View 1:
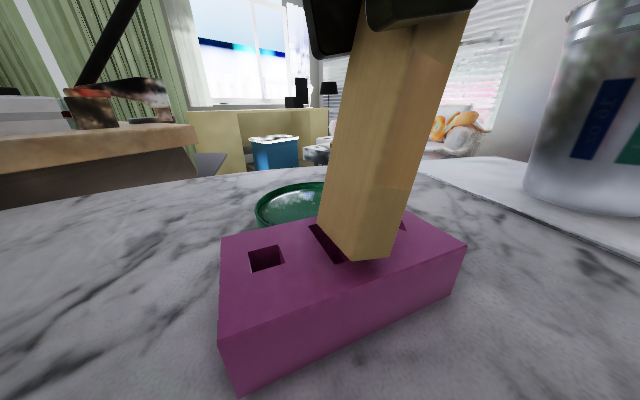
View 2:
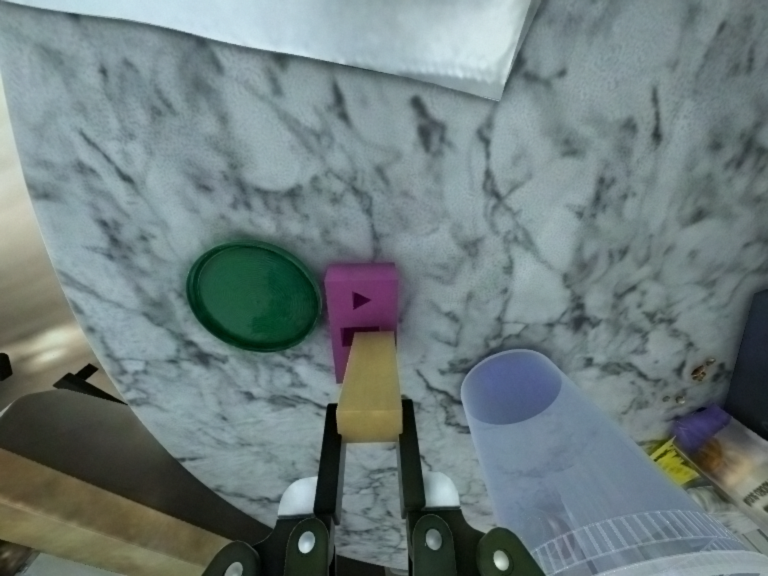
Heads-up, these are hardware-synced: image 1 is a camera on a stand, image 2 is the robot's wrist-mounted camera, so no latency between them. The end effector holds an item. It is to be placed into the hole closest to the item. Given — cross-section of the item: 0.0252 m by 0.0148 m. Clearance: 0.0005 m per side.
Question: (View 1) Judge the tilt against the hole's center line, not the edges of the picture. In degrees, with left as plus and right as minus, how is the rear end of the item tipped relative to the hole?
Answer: -11°

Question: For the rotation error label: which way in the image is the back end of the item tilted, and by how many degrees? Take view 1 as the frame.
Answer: Right, 11°

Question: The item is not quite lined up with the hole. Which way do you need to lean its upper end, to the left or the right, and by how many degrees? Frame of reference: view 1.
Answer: To the left, 11°

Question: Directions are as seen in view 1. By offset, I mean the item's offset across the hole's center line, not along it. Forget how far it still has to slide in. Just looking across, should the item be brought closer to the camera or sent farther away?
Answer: farther away

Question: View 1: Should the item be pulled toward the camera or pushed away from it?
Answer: pushed

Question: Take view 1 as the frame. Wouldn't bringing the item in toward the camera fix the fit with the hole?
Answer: No

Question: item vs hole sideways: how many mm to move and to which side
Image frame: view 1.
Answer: 4.1 mm, left

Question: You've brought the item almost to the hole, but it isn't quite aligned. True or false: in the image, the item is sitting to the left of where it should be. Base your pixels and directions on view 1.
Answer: False

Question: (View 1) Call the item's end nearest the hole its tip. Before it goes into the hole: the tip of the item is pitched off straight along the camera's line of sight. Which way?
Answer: Toward the lens

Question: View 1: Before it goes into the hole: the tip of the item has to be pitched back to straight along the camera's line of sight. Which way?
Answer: Away from the lens

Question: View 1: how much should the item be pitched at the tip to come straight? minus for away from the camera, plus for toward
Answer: -10°
